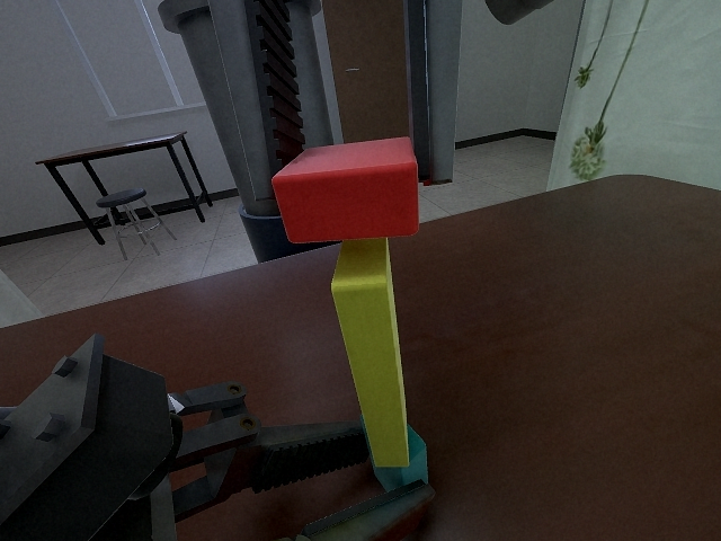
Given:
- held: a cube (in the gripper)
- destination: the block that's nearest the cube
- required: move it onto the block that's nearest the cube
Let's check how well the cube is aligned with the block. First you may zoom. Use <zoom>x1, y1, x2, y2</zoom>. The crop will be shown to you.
<zoom>240, 100, 450, 310</zoom>
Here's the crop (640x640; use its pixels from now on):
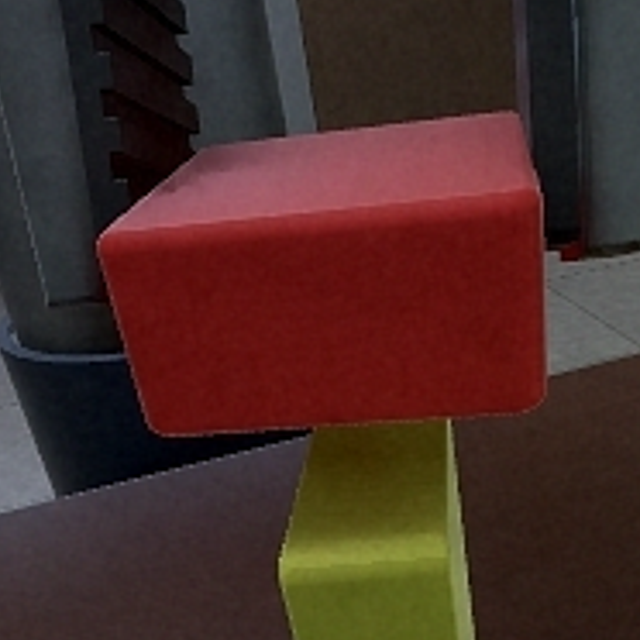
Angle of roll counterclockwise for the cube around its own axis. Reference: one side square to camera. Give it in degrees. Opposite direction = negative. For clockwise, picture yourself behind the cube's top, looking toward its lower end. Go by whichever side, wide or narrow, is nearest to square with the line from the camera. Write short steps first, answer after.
Across its lower end, its midline runs from (194, 363) to (538, 336)
Square to the camera, that would run from (189, 374) to (534, 325)
So it's rolled about 9° clockwise
=> -9
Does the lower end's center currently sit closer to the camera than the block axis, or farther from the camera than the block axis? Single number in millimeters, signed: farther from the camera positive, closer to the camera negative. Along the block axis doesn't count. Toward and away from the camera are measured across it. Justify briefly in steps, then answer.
Lower end at (361, 350), block at (372, 464)
Gap along the axis ≈ 9.3 mm
Pushed straight on, it lands at (375, 446)
Its miss has a component of 17.7 px farther from the camera
Scale that way ≈ 5.35 px/mm
Offset = 17.7 / 5.35 = 3.3 mm
=> 3.3
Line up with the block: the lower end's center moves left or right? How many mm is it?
0.5 mm left
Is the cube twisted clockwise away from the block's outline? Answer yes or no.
Yes
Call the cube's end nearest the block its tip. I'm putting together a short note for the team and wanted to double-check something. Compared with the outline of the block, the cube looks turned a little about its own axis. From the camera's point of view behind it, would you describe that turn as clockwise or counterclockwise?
Clockwise
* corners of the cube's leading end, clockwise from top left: (232, 303), (530, 276), (549, 418), (142, 444)
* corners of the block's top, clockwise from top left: (316, 401), (449, 389), (450, 551), (272, 564)
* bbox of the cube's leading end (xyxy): [142, 276, 549, 444]
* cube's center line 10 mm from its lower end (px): (344, 232)
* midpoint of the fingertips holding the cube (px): (351, 254)
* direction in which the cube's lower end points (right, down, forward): [0.13, 0.83, 0.54]
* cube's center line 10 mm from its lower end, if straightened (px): (343, 232)
